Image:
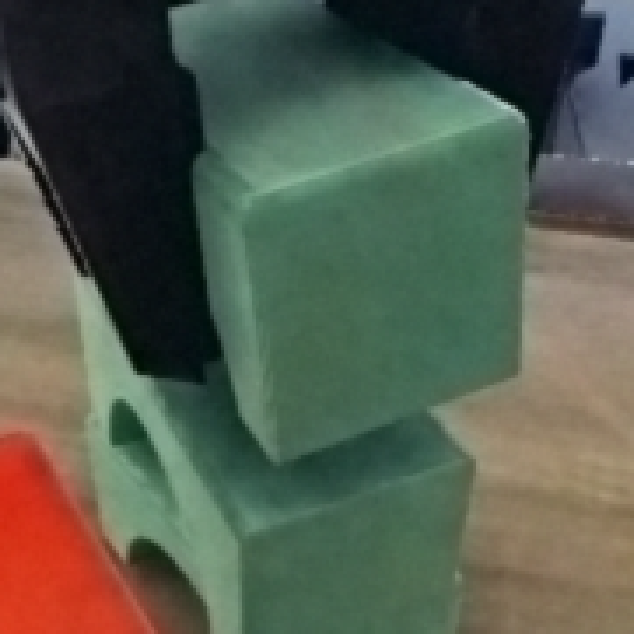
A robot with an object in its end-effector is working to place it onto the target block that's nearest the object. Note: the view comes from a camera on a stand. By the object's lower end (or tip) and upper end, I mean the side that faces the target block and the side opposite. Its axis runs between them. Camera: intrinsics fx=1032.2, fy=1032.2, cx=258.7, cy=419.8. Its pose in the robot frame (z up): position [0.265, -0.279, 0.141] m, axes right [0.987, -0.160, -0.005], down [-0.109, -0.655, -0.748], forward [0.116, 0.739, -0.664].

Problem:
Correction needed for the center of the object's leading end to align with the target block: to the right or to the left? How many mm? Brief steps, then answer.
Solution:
Lower end at (286, 291), target block at (252, 342)
Gap along the axis ≈ 6.7 mm
Pushed straight on, it lands at (285, 334)
Its miss has a component of 32.6 px to the right
Scale that way ≈ 7.74 px/mm
Offset = 32.6 / 7.74 = 4.2 mm
Answer: Left, 4.2 mm
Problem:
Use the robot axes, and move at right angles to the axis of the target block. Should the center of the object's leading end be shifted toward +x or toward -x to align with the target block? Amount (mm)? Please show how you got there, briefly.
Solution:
Move to the right ≈ -4.2 mm, along [0.99, -0.17, 0.00]
Move further from the camera ≈ -1.7 mm, along [0.17, 0.99, 0.00]
x: -4.2 × 0.99 + -1.7 × 0.17 = -4.4 mm
Answer: -x, 4.4 mm
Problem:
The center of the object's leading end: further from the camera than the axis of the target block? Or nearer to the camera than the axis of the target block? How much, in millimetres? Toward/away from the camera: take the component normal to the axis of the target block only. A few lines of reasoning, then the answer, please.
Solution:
Lower end at (286, 291), target block at (252, 342)
Gap along the axis ≈ 6.7 mm
Pushed straight on, it lands at (285, 334)
Its miss has a component of 8.0 px further from the camera
Scale that way ≈ 4.68 px/mm
Offset = 8.0 / 4.68 = 1.7 mm
Answer: Further, 1.7 mm
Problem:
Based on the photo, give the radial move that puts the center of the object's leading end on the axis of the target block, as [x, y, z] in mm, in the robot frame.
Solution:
[-4.4, -1.0, 0.0]
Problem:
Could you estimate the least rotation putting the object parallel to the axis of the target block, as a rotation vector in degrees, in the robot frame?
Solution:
[3, 7, 0]
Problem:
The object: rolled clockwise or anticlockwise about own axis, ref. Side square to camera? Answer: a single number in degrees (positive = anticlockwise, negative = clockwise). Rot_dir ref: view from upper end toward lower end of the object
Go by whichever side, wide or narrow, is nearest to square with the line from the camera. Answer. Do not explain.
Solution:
19
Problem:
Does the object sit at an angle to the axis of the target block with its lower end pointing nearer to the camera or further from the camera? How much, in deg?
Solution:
Nearer, 2°
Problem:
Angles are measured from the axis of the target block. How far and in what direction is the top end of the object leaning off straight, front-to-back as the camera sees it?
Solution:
2° away from the camera
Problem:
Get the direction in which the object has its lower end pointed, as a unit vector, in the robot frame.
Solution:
[0.13, -0.05, -0.99]
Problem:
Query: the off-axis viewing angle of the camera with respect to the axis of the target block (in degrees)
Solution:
53°
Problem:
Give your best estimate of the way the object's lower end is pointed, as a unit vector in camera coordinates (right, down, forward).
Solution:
[0.14, 0.76, 0.63]
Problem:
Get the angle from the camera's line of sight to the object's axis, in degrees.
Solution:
57°
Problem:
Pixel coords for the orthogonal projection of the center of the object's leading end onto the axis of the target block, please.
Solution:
(252, 299)
